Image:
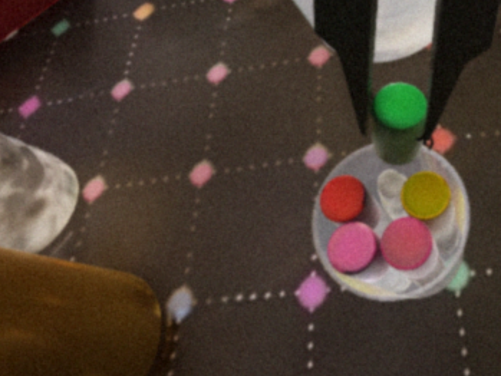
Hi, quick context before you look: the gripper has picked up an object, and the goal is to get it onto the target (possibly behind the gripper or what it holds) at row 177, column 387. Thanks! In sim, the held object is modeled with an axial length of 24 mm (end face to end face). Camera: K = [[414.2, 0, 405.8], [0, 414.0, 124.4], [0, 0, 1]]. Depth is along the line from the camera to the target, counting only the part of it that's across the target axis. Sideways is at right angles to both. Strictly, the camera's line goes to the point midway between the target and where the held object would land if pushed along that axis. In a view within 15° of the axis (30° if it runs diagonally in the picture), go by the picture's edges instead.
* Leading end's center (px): (397, 142)
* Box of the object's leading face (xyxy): [372, 120, 422, 165]
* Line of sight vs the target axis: 22.3 degrees
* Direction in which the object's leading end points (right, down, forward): [-0.05, 0.47, 0.88]
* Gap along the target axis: 15.2 mm
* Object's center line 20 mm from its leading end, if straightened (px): (384, 114)
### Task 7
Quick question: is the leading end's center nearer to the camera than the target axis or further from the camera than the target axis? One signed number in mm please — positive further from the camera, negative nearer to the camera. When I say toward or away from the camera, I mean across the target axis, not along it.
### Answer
3.1
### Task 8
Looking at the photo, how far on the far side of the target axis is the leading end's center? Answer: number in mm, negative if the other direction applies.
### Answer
3.1
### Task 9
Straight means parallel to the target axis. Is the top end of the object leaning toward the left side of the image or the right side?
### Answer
Right side
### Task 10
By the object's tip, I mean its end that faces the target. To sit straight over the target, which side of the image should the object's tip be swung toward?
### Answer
Right
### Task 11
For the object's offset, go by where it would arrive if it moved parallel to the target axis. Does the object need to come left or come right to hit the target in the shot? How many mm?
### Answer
Left, 8.7 mm
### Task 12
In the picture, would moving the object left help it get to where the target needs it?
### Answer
Yes
